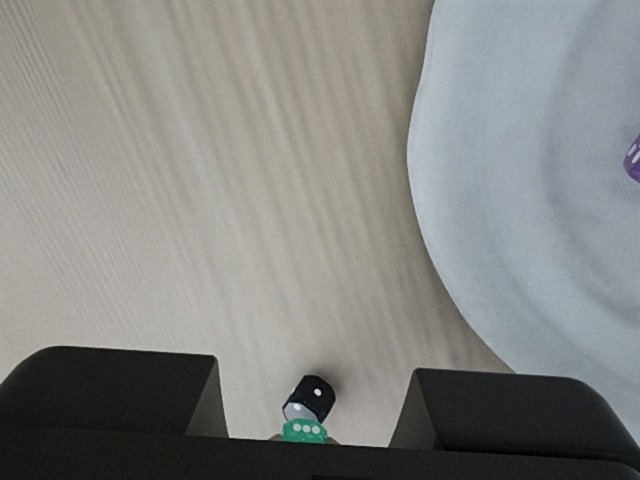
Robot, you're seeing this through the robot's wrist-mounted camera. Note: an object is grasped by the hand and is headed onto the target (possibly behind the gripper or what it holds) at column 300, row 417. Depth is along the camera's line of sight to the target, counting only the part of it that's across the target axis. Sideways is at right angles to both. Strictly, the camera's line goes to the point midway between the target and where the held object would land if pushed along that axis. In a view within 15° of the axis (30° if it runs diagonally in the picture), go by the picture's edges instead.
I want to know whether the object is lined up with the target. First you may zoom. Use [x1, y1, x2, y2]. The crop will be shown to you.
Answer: [240, 360, 350, 470]
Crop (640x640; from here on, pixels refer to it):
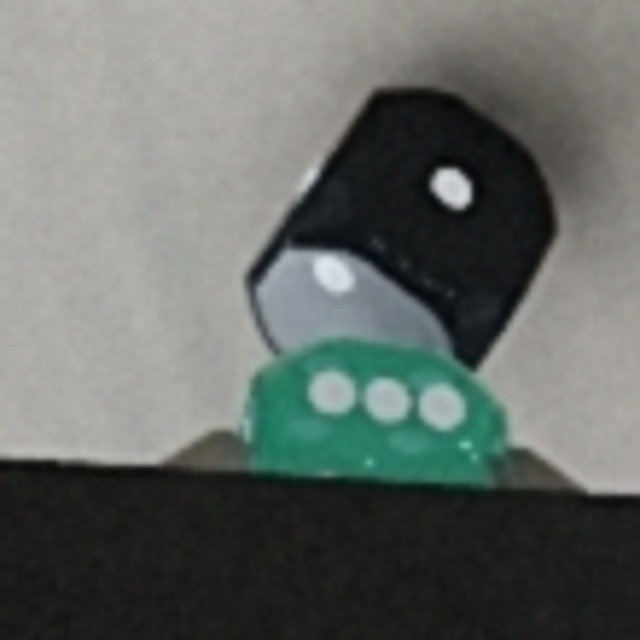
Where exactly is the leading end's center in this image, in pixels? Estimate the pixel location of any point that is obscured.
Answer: (369, 403)
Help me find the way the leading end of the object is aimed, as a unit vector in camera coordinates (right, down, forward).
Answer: [0.03, -0.59, 0.81]
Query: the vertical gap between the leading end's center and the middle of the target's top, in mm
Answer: 4.4
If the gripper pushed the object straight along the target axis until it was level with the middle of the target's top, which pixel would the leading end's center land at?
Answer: (401, 348)
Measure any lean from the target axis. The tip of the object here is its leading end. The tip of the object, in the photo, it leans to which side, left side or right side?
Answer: left
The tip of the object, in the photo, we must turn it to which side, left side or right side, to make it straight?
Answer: right
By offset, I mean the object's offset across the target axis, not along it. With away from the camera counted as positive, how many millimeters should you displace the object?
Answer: 1.2 mm
